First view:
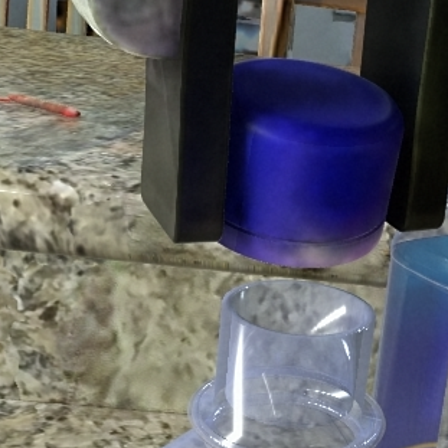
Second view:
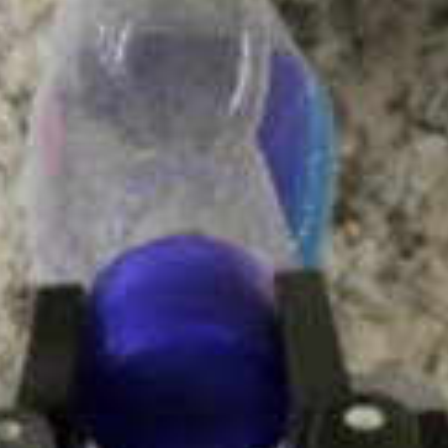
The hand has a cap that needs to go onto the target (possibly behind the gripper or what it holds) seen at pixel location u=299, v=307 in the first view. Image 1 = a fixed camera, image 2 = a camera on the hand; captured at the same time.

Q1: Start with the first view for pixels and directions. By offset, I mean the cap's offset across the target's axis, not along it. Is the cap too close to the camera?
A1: No.
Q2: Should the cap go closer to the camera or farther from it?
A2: Closer
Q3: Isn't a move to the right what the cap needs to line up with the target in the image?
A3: Yes
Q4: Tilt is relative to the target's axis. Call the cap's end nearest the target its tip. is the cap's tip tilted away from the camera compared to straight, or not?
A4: yes
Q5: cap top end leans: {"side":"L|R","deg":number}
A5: {"side":"R","deg":4}
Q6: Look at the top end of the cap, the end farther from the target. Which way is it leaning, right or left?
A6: Right
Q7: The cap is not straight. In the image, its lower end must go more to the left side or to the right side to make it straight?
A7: right
